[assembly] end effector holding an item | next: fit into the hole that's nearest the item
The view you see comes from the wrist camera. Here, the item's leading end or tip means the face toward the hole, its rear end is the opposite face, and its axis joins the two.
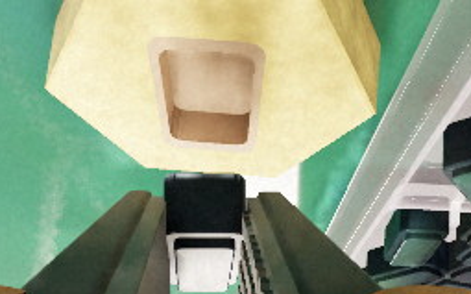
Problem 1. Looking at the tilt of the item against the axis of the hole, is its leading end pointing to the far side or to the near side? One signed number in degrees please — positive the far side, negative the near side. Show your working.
Leading end at (203, 207)
10 mm back along its center line: (203, 256)
If it were straight, that would be at (197, 256)
The difference has a component of 0.6 px to the near side
At about 1.79 px/mm, that's 0.6 / 1.79 = 0.3 mm
Its rear end leans asin(0.3 / 10) = 2° that way, so its leading end points to the far side
=> 2

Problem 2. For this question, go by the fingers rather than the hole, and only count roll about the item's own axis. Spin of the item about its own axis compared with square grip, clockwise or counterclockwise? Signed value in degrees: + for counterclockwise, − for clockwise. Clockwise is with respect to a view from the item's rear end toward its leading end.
-1

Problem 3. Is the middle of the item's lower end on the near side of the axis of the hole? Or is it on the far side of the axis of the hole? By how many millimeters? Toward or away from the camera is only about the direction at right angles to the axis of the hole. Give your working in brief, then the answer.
Leading end at (203, 207), hole at (207, 103)
Gap along the axis ≈ 25.7 mm
Pushed straight in, it lands at (216, 86)
Its miss has a component of 17.3 px to the near side
Scale that way ≈ 3.03 px/mm
Offset = 17.3 / 3.03 = 5.7 mm
=> 5.7 mm to the near side

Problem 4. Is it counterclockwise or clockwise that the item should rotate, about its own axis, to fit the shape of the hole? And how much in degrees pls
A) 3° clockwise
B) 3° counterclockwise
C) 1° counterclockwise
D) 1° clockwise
B

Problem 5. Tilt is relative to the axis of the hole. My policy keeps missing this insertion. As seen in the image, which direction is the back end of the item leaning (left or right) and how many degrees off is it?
Right, 6 degrees

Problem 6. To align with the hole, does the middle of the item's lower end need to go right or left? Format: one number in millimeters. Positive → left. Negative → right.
1.5

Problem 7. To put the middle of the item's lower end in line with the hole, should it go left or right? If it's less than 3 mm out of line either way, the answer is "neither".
neither
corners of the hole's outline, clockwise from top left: (156, 48), (255, 55), (247, 146), (170, 139)
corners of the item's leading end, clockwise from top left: (162, 171), (247, 171), (235, 236), (168, 236)
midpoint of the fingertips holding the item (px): (204, 254)
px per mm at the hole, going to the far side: 2.9
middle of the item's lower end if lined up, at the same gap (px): (194, 218)
